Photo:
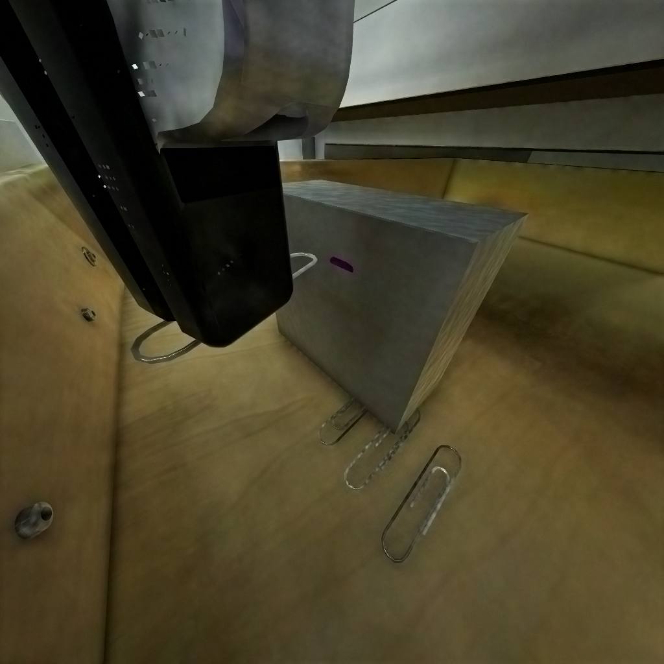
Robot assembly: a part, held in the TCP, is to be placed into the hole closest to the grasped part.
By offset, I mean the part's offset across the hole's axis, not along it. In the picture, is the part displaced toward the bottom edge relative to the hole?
No

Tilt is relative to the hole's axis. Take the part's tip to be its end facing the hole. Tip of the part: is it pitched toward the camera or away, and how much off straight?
Away, 15°

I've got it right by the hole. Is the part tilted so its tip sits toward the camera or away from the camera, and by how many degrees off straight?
Tip away from the camera, 15°

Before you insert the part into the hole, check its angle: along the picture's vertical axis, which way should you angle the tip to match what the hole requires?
Down

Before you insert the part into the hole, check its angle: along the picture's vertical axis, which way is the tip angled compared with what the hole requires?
Up

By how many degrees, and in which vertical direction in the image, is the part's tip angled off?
9° up

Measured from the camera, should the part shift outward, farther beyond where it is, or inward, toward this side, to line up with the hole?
Outward

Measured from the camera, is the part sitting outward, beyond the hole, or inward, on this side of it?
Inward
